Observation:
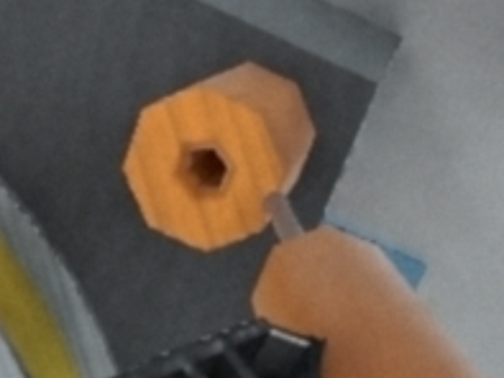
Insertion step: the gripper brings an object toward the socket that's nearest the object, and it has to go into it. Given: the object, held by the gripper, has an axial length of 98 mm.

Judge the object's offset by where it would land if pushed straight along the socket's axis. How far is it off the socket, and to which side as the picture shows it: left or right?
10.6 mm to the right

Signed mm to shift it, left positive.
10.6 mm

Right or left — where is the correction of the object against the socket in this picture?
Left

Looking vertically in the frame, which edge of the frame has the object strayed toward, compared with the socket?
The bottom edge

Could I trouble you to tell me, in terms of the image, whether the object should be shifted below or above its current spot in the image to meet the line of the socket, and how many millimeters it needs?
Above, 3.8 mm

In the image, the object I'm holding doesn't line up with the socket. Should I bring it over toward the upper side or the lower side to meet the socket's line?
upper

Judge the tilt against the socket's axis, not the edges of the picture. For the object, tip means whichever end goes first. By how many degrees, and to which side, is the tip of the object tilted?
13.8° to the left

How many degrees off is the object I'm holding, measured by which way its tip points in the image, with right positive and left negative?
-13.8°
